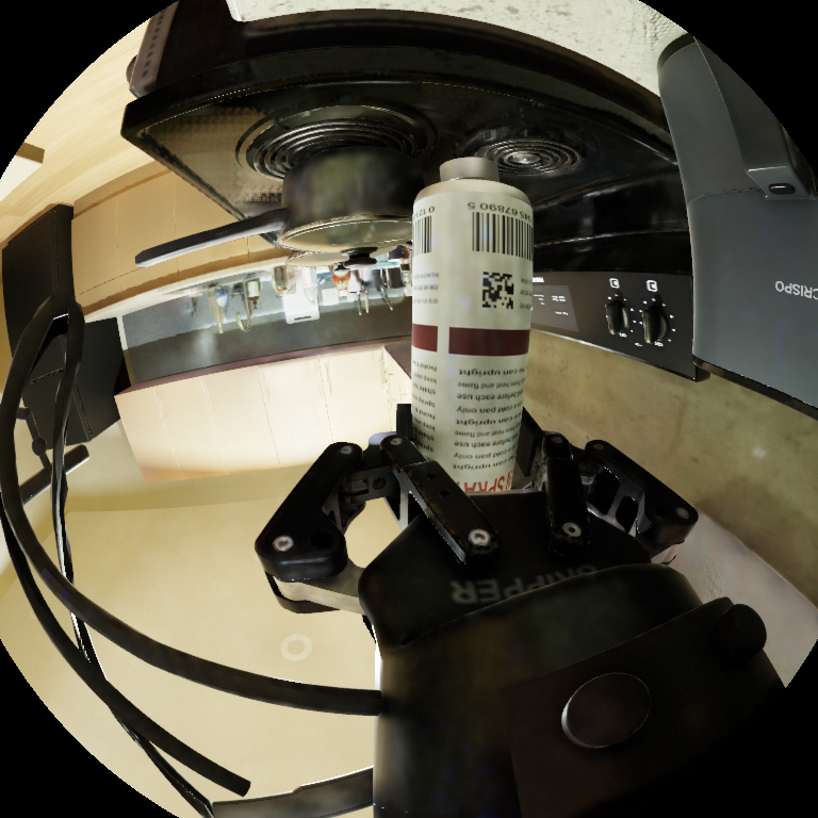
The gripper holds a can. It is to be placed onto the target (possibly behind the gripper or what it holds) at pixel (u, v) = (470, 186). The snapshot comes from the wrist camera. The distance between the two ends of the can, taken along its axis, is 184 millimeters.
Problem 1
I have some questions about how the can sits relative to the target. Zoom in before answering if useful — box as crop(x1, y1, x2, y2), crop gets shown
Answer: crop(340, 120, 660, 440)
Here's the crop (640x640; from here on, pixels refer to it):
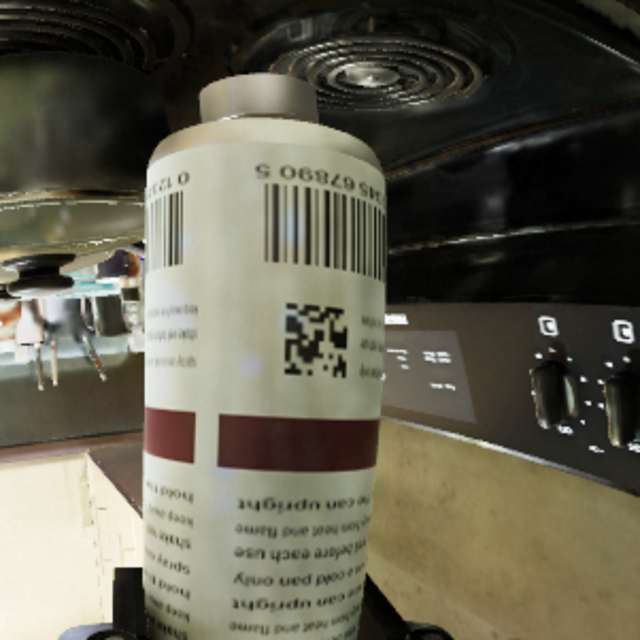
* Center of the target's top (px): [261, 131]
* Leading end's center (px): [265, 155]
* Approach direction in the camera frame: [-0.08, -0.93, -0.36]
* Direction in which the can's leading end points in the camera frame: [0.01, -0.95, -0.32]
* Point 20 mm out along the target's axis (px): [269, 214]
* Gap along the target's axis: 5.4 mm
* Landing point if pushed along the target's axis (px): [263, 134]
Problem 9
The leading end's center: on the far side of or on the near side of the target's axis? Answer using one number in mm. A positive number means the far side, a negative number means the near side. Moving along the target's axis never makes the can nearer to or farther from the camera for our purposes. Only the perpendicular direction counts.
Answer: 1.8
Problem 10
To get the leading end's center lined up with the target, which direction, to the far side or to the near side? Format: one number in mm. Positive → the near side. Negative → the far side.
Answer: 1.8
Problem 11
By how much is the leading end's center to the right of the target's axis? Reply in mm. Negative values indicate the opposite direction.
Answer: 0.5
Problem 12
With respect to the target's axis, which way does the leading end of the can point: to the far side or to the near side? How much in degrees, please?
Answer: Far side, 3°
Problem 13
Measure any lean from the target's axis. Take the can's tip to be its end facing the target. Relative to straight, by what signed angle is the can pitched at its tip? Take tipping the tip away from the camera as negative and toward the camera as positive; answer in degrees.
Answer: -3°
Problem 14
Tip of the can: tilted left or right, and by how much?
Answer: Right by 4°
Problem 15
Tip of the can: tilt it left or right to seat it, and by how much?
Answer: Left by 4°
